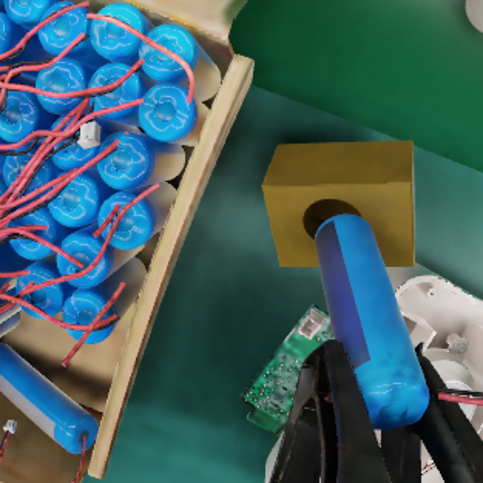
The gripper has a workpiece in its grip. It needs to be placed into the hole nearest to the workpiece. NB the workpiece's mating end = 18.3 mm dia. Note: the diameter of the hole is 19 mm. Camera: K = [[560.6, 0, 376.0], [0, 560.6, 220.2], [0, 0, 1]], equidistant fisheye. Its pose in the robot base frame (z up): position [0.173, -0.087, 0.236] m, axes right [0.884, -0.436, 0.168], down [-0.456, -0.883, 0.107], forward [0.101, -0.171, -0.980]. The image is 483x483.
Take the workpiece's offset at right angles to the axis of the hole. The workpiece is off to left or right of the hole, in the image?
Right
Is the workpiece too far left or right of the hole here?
right
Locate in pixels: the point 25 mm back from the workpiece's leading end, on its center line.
[358, 291]
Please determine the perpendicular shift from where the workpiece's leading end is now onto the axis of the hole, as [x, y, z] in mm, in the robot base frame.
[-2.1, 3.8, 0.7]
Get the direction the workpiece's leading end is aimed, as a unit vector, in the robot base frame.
[0.15, 0.46, -0.88]
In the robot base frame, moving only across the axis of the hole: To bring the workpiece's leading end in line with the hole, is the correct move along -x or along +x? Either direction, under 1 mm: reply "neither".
-x
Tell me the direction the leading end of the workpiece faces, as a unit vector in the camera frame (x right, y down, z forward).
[-0.21, -0.57, 0.79]
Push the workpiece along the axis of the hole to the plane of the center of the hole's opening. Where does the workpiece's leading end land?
[344, 230]
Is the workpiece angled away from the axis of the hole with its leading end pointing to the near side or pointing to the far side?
Far side
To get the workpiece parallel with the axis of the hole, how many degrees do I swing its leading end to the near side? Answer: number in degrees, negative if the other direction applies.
6
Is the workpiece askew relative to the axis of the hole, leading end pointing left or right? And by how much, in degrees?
15 deg left
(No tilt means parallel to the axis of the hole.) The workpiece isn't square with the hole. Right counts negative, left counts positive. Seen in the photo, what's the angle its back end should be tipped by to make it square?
15°
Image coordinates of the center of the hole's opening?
[333, 223]
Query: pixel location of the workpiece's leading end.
[343, 237]
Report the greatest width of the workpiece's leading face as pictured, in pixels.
59
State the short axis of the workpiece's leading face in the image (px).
46
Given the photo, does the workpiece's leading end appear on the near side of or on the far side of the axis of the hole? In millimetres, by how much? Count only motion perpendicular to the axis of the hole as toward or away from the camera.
2 mm to the far side
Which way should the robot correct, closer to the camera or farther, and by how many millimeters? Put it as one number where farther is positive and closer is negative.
-2 mm
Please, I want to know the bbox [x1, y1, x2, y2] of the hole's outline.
[302, 199, 363, 246]
